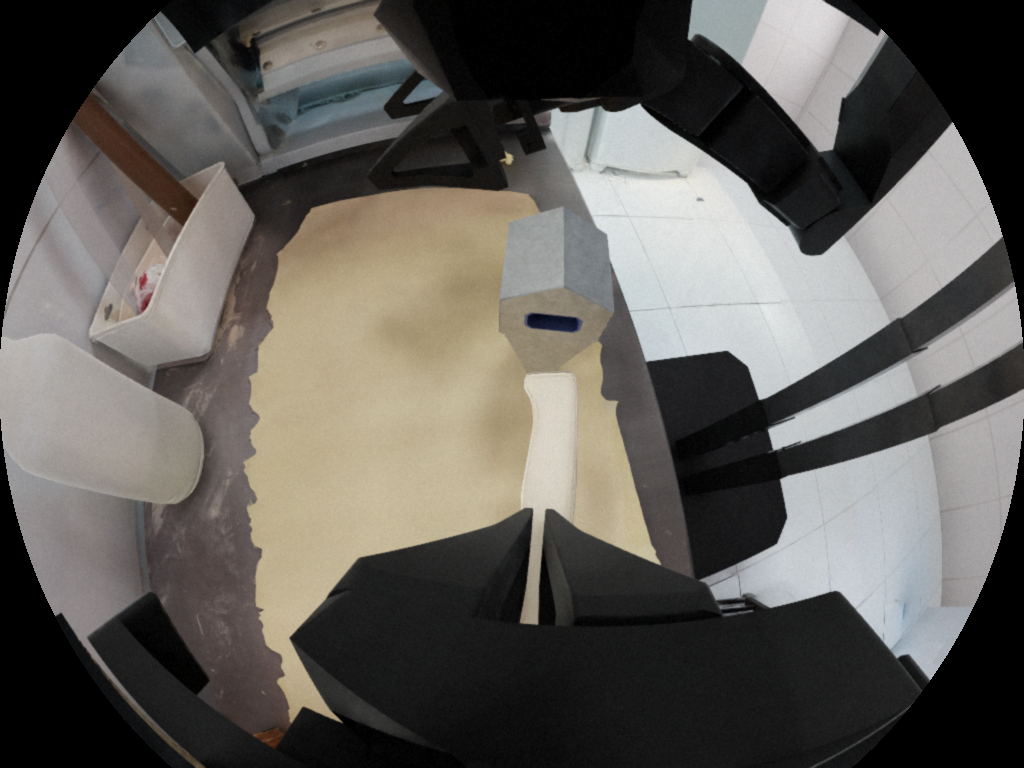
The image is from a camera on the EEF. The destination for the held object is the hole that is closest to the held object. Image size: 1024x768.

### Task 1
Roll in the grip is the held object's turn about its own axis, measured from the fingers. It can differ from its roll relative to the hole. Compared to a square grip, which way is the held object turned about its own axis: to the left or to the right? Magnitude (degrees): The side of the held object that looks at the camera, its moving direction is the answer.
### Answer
left, 10.3°

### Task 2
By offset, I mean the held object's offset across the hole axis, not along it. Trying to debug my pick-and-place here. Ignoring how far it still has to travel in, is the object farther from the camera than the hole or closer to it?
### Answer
Closer

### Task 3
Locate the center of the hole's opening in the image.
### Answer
x=553, y=322

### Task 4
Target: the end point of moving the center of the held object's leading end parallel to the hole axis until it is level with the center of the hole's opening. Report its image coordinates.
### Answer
x=553, y=319

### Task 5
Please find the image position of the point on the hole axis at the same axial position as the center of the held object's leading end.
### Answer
x=551, y=377

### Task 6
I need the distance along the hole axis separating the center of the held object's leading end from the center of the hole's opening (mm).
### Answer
26.5 mm

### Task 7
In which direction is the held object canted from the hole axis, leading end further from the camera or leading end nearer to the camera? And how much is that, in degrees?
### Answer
further, 6.5°

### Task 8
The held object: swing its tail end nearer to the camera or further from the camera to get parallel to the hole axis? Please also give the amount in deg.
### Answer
further, 6.5°

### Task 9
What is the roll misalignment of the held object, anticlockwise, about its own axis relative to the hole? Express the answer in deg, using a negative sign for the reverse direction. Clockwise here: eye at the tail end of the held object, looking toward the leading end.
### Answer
17.6

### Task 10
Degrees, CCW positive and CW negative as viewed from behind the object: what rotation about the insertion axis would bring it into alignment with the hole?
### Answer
-17.6°

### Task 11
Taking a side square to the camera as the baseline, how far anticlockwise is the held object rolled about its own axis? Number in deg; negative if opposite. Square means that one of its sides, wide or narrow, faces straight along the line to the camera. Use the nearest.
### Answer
9.9

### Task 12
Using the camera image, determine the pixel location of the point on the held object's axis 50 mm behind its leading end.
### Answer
x=544, y=498

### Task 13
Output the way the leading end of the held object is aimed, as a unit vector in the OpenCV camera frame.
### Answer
[0.09, -0.89, 0.45]

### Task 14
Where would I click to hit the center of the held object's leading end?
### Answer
x=551, y=374

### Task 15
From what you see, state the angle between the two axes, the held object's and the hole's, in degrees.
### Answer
6.5°
